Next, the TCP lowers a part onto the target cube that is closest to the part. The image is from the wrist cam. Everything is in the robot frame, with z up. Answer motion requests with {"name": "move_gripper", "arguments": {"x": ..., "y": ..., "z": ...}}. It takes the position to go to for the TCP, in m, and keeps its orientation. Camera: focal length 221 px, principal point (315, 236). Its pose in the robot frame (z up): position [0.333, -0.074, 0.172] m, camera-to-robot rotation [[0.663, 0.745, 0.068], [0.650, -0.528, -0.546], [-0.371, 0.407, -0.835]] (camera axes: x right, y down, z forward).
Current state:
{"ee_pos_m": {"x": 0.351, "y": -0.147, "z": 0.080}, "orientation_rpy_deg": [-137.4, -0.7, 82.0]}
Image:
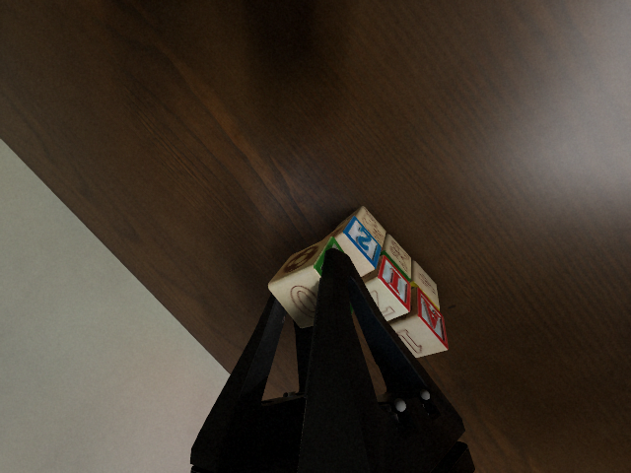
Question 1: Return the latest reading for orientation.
[-137.4, -0.7, 82.0]

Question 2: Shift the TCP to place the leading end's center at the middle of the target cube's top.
{"name": "move_gripper", "arguments": {"x": 0.357, "y": -0.145, "z": 0.070}}
